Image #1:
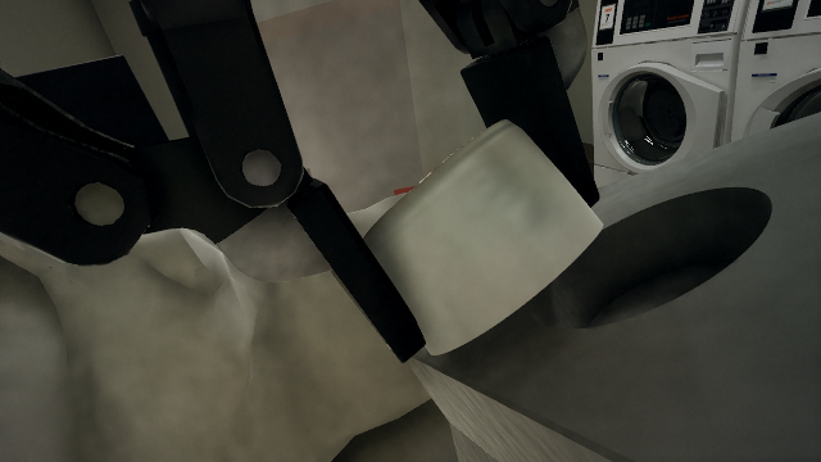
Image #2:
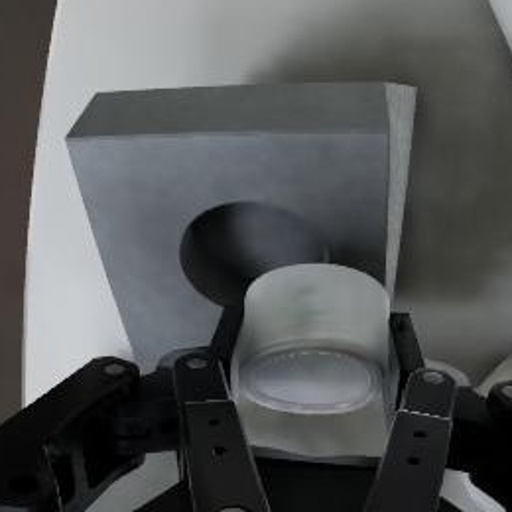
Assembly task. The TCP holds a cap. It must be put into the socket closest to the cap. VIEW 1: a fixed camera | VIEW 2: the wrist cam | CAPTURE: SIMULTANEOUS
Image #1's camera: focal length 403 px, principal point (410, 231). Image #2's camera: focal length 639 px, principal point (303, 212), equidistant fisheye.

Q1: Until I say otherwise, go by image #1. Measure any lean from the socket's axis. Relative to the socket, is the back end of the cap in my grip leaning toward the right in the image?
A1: No
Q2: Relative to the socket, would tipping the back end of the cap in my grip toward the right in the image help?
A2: Yes
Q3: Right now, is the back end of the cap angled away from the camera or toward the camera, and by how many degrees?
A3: Away from the camera, 8 degrees
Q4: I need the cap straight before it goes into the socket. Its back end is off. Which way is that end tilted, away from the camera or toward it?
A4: Away from the camera.
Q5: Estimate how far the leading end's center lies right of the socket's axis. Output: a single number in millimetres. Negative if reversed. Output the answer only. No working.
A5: -23.0
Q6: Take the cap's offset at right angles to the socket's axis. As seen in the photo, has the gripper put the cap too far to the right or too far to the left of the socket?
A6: It has put it too far to the left.
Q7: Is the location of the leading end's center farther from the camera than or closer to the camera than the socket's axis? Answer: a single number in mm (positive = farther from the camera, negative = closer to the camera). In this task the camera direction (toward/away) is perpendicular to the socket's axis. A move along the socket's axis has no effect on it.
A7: 0.8
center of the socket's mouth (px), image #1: (628, 254)
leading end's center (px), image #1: (511, 290)
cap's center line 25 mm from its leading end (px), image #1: (438, 198)
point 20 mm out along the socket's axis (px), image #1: (571, 171)
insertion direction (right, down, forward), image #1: [0.58, 0.82, 0.05]
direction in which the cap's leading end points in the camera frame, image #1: [0.61, 0.79, -0.11]
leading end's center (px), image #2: (317, 307)
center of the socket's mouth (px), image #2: (253, 262)
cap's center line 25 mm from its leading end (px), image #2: (314, 379)
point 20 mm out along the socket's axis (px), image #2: (246, 310)
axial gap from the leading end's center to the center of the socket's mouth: 5.7 mm
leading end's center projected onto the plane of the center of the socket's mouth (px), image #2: (318, 294)
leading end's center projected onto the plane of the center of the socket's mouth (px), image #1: (526, 311)
